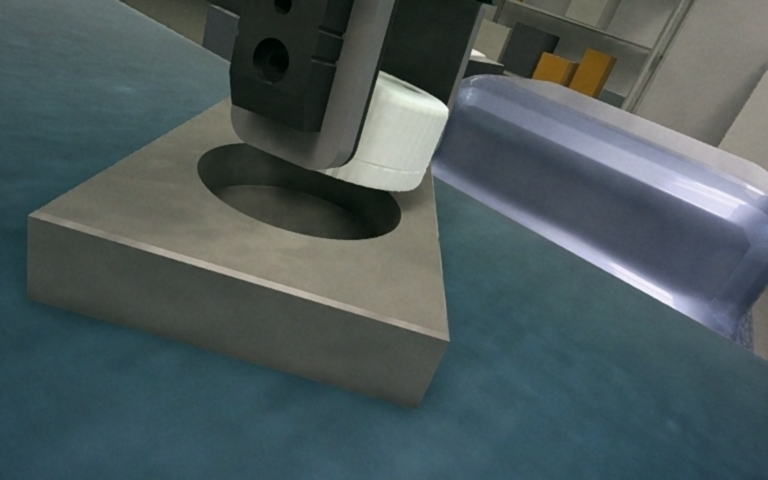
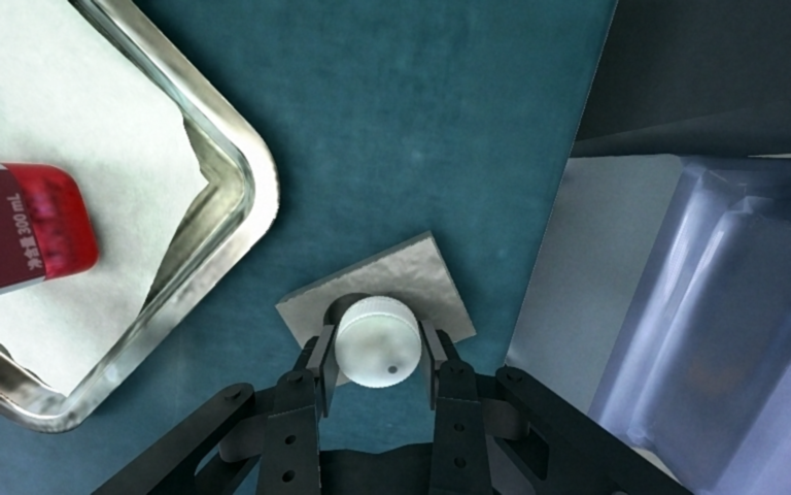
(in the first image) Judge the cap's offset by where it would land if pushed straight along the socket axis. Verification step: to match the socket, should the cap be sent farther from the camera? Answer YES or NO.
NO
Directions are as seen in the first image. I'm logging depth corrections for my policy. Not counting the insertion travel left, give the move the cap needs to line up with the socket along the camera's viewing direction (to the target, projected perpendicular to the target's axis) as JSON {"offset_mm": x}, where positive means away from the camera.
{"offset_mm": -10.2}
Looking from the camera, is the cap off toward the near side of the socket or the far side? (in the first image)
Far side
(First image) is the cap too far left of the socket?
no
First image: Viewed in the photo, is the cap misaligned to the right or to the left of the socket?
Right
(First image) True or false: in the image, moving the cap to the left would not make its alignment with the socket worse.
True
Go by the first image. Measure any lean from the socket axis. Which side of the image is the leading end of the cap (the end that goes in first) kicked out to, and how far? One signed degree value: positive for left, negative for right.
4°
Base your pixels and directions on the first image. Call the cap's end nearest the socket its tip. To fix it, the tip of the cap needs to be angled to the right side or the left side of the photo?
It needs to be angled to the right side.
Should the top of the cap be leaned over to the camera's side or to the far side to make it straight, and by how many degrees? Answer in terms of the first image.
To the camera's side, 4 degrees.
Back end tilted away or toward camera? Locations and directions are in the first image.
away
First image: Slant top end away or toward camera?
toward
